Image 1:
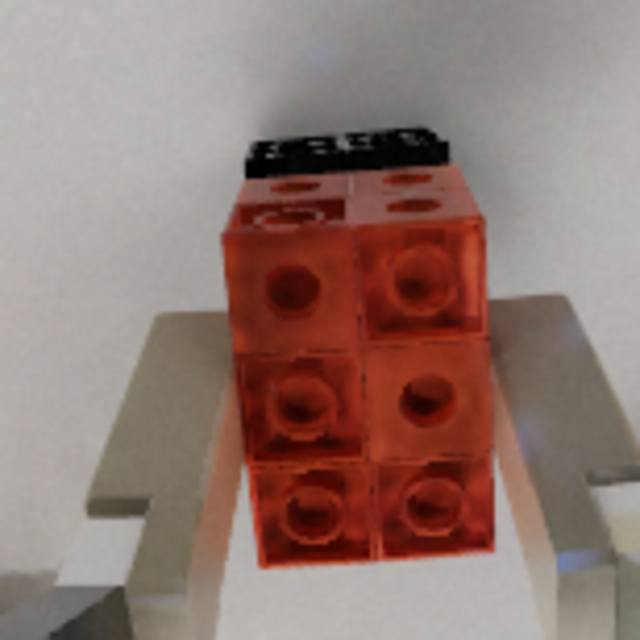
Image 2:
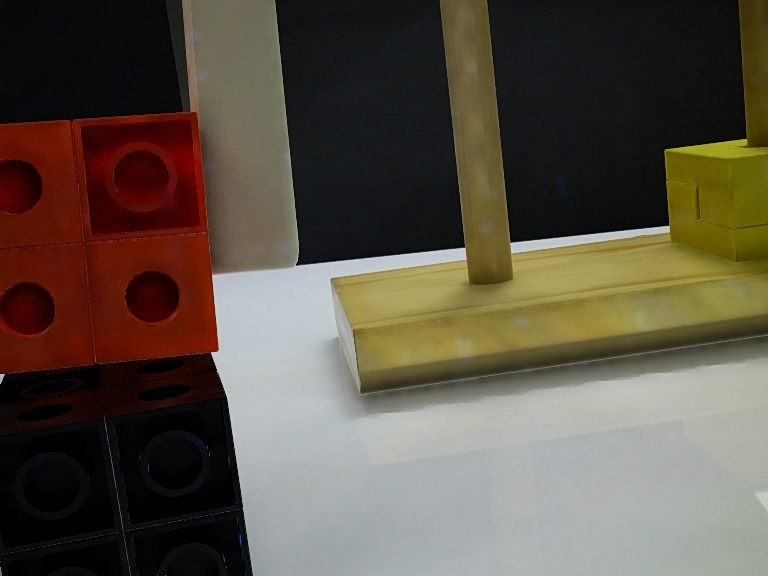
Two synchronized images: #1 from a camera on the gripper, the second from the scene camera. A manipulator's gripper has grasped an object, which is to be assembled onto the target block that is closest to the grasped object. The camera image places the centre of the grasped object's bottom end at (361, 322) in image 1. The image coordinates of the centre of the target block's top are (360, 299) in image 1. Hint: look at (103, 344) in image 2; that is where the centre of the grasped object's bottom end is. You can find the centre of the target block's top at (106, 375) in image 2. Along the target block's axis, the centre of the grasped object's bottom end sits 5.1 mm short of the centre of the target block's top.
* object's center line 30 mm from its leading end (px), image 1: (364, 385)
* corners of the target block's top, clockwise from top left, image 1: (241, 157), (450, 138), (472, 430), (272, 451)
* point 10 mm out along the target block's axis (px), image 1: (363, 311)
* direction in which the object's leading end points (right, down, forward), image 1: [-0.01, -0.17, 0.98]
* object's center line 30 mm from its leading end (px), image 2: (87, 178)
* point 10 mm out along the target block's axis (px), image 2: (97, 321)
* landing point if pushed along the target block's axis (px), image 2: (108, 371)
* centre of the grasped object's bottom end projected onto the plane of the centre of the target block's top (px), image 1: (359, 315)
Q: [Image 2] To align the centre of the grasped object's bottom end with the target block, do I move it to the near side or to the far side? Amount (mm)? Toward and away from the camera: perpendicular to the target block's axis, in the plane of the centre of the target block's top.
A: near side, 3 mm
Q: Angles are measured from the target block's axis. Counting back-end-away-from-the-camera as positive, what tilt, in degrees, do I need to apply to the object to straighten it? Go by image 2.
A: -5 degrees
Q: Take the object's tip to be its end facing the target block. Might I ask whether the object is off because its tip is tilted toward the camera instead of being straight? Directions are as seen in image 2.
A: Yes
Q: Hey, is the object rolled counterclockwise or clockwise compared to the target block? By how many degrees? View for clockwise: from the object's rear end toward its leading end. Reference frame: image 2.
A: clockwise, 1°
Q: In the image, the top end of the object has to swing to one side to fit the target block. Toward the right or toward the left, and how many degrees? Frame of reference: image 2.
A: Toward the left, 4°
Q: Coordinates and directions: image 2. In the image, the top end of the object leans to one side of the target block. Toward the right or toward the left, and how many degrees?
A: Toward the right, 4°
